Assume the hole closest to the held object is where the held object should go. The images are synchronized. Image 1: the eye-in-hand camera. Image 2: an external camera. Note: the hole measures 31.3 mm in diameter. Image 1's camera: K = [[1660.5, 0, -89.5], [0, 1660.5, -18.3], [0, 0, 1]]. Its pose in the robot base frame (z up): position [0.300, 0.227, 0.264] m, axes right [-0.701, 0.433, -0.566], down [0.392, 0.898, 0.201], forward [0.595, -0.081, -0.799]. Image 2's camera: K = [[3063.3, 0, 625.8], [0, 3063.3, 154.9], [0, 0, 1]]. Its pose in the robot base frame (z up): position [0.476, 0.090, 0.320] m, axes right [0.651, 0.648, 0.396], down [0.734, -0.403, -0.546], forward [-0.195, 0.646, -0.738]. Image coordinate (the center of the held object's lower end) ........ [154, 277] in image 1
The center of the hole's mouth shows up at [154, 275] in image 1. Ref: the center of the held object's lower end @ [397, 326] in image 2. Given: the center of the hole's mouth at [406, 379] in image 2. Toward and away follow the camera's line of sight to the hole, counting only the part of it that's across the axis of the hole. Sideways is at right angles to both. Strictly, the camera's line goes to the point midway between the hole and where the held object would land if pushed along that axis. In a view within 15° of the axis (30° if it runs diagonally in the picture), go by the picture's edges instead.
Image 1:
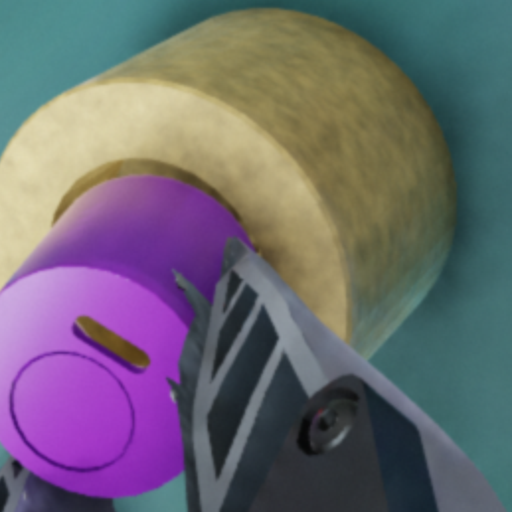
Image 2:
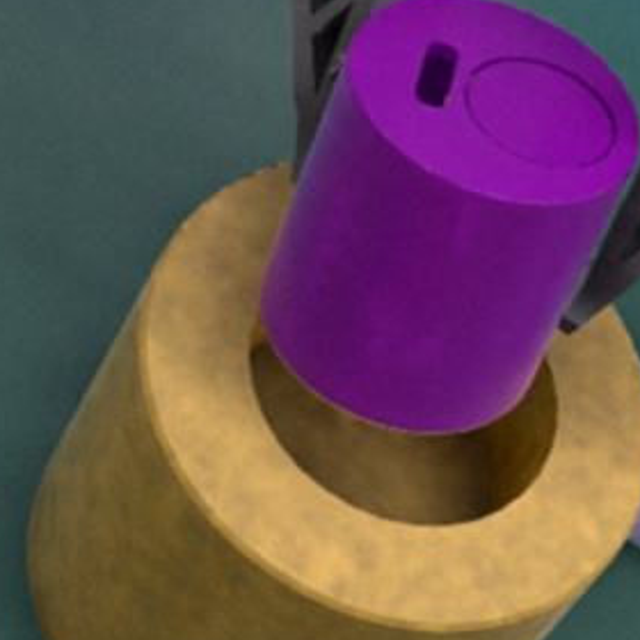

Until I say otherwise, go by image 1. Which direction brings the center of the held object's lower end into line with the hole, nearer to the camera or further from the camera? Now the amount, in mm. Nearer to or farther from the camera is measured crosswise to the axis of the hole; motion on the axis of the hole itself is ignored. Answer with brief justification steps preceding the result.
Image 1: leading end at [154, 277], hole at [154, 275]
Image 2: leading end at [397, 326], hole at [406, 379]
Let g be the gap along the axis, d the offset away from image 1's camera, and s the offset downward in image 1
s ≈ 0.2 mm
In image 1 it looks 0.1 mm out along the axis: 0.56 g + 0.83 d = 0.1
In image 2 it looks -3.5 mm across the axis (right is positive): 1.0 d + 0.07 s = -3.5
Solving: g = 5.4 mm, d = -3.5 mm
=> 3.5 mm further
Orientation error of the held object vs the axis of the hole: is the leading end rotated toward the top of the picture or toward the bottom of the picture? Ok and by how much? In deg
9° up
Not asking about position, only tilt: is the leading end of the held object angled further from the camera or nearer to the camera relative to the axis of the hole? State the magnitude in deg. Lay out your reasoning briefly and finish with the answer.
Leading end at [154, 277]
30 mm back along its center line: [88, 383]
If it were straight, that would be at [32, 370]
The difference has a component of 32.7 px nearer to the camera
At about 7.1 px/mm, that's 32.7 / 7.1 = 4.6 mm
Its tail end leans asin(4.6 / 30) = 9° that way, so its leading end points further from the camera
=> 9° further
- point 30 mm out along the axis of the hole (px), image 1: [36, 364]
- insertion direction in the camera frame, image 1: [0.57, -0.20, 0.80]
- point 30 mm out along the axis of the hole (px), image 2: [522, 212]
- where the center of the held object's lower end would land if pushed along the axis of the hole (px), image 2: [378, 355]
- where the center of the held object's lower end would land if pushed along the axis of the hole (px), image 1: [173, 262]
